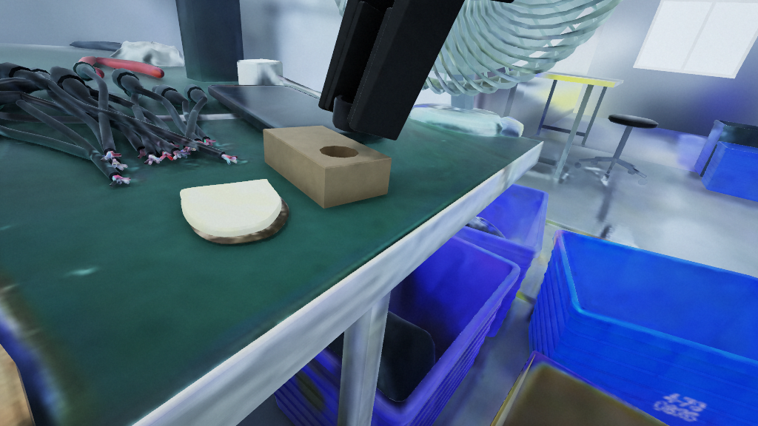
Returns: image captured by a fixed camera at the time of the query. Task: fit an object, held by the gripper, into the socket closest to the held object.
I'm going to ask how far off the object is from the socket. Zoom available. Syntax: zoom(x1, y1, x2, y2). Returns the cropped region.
zoom(300, 90, 400, 190)
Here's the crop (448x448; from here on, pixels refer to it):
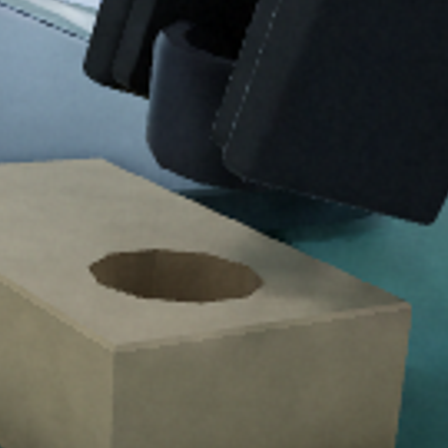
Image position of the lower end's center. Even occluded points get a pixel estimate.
(227, 162)
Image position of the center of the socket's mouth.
(176, 274)
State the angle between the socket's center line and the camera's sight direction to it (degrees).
73
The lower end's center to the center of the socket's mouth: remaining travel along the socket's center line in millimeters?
12 mm
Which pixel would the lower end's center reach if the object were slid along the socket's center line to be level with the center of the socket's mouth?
(220, 282)
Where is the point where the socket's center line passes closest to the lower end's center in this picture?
(182, 154)
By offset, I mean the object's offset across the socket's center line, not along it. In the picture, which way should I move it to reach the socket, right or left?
left
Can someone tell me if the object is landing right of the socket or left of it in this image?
It's landing right of it.
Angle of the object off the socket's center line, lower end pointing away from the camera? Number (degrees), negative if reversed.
6
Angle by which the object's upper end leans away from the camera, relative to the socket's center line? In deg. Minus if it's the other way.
-6
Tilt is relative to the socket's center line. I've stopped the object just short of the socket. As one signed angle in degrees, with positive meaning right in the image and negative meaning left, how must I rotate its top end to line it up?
-4°
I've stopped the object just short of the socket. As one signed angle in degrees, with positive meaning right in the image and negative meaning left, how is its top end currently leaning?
4°
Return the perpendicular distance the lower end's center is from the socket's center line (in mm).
4
